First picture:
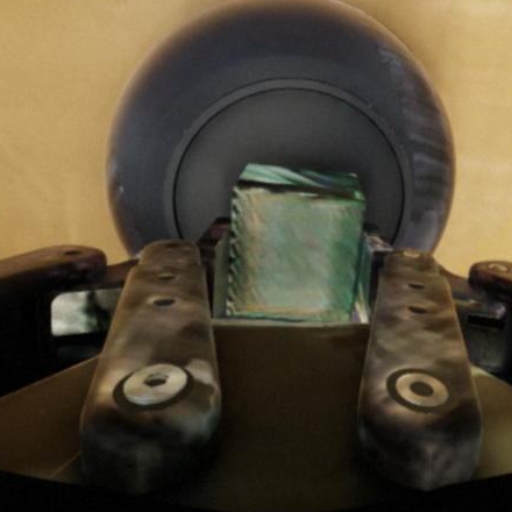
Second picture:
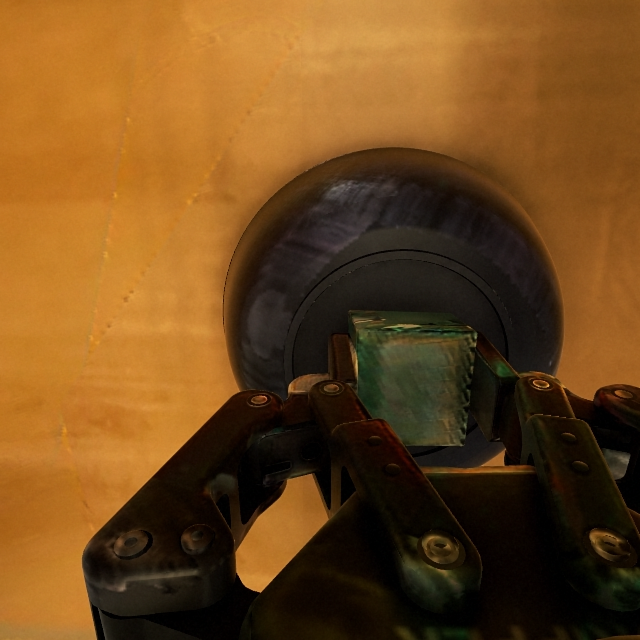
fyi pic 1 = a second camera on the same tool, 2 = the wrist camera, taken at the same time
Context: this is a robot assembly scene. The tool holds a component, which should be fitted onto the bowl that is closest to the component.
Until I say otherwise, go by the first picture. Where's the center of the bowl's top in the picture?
[296, 202]

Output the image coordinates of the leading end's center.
[298, 223]

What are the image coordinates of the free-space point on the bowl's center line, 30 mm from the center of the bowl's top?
[301, 230]

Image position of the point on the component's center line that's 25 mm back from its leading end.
[296, 252]

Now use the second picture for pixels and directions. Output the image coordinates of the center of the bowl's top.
[395, 364]

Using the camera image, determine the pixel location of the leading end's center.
[396, 362]

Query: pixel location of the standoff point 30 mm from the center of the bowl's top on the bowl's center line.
[402, 397]

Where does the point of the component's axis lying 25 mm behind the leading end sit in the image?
[409, 388]

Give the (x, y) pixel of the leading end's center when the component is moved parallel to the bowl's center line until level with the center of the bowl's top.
[394, 352]

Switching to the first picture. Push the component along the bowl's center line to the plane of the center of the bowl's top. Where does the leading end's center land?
[297, 215]

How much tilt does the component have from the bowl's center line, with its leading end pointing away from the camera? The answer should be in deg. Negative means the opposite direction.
0

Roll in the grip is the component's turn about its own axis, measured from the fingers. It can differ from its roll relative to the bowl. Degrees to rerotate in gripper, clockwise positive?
-2°

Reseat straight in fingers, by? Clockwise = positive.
-2°

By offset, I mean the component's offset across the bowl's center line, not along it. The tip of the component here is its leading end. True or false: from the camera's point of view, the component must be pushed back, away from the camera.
False

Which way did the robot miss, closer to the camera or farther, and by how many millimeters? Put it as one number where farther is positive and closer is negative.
+5 mm

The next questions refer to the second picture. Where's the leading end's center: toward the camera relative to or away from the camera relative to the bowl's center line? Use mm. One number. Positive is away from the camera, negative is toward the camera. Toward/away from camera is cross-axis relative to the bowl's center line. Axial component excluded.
-5

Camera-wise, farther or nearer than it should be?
Nearer
